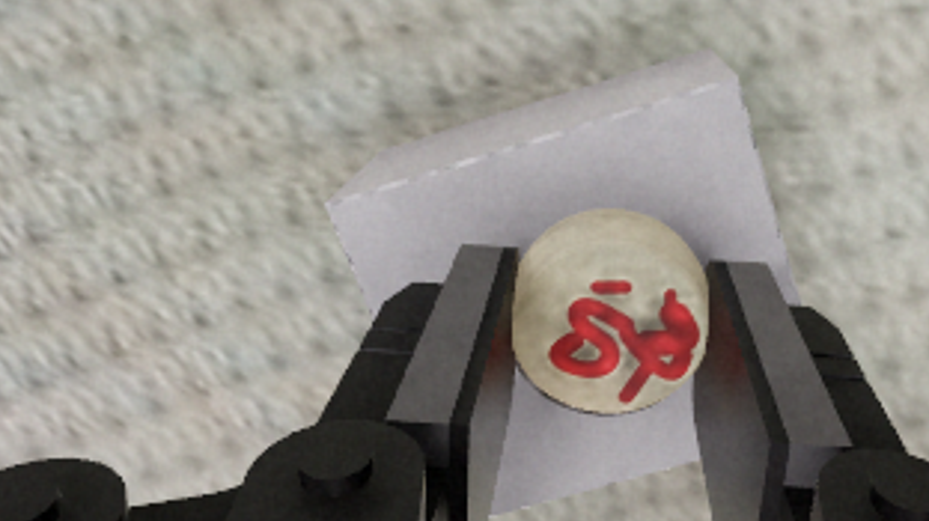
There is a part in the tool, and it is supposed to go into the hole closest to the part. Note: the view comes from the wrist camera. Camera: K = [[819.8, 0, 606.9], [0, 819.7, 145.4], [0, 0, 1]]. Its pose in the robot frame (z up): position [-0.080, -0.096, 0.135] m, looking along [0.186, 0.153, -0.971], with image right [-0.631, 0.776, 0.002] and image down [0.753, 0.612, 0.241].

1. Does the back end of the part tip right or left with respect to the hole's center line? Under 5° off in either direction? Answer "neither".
neither
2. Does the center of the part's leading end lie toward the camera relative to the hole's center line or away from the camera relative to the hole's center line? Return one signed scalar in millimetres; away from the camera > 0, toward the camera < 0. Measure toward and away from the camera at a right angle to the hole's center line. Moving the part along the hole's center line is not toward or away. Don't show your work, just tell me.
-6
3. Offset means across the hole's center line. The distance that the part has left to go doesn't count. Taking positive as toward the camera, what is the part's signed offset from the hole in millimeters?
+6 mm
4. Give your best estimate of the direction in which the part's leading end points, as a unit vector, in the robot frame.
[-0.09, -0.07, -0.99]
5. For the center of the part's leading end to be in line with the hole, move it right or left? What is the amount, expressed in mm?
Left, 1 mm
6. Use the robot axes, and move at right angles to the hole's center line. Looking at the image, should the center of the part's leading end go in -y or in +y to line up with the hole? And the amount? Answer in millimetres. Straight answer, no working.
+y, 3 mm
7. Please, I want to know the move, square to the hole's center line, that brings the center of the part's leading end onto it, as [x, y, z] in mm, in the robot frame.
[5.0, 3.4, 0.0]
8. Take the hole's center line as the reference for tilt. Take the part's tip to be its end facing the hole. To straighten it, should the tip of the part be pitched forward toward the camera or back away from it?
The tip should be pitched back away from the camera.
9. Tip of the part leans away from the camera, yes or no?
No
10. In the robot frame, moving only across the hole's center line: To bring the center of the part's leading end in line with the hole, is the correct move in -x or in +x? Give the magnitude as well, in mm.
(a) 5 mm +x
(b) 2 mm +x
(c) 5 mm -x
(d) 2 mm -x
a
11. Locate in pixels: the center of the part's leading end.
[609, 287]
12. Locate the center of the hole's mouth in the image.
[606, 324]
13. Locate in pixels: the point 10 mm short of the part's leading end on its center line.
[609, 331]
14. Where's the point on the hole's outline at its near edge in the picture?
[605, 227]
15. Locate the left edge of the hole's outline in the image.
[503, 325]
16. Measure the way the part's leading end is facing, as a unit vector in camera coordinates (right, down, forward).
[0.00, -0.35, 0.94]
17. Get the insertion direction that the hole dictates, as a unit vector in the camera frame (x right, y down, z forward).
[0.00, -0.24, 0.97]
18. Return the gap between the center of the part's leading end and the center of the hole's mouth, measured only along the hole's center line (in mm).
2 mm
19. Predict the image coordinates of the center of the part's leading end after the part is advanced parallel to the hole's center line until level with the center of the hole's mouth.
[609, 282]
